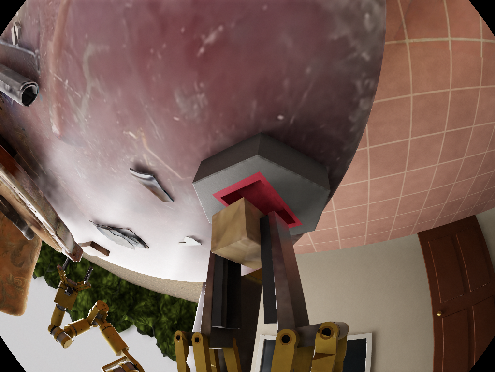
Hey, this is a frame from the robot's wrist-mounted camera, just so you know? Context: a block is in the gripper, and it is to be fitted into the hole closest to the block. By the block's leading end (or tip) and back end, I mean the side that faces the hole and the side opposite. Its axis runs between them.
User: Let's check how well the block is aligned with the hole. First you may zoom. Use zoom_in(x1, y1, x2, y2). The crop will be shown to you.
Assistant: zoom_in(170, 110, 340, 280)
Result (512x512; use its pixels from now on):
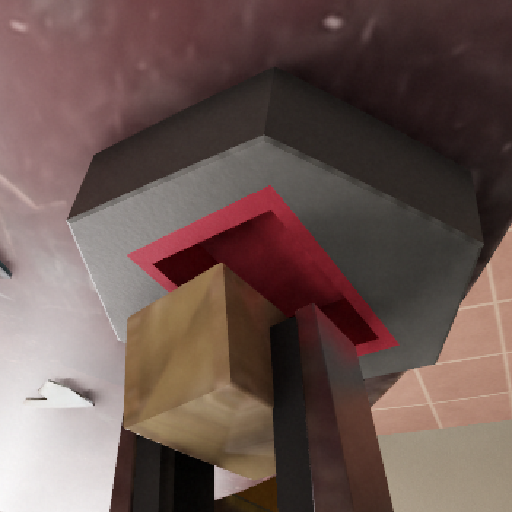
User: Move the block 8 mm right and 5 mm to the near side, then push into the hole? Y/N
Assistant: No. Swing the block's back end 11° left, pivoting on its leading end. Then make that move, and push it straight in.
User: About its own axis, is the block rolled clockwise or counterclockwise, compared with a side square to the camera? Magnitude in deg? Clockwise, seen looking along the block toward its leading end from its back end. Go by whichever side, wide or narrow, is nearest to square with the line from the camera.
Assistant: Counterclockwise, 32°
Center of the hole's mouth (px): x=271, y=304
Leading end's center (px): x=235, y=336
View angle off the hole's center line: 57°
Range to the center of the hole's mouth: 15.0 cm
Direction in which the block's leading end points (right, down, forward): [-0.06, -0.75, 0.66]
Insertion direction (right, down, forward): [0.14, -0.75, 0.64]
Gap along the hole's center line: 8 mm
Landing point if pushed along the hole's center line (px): x=239, y=310
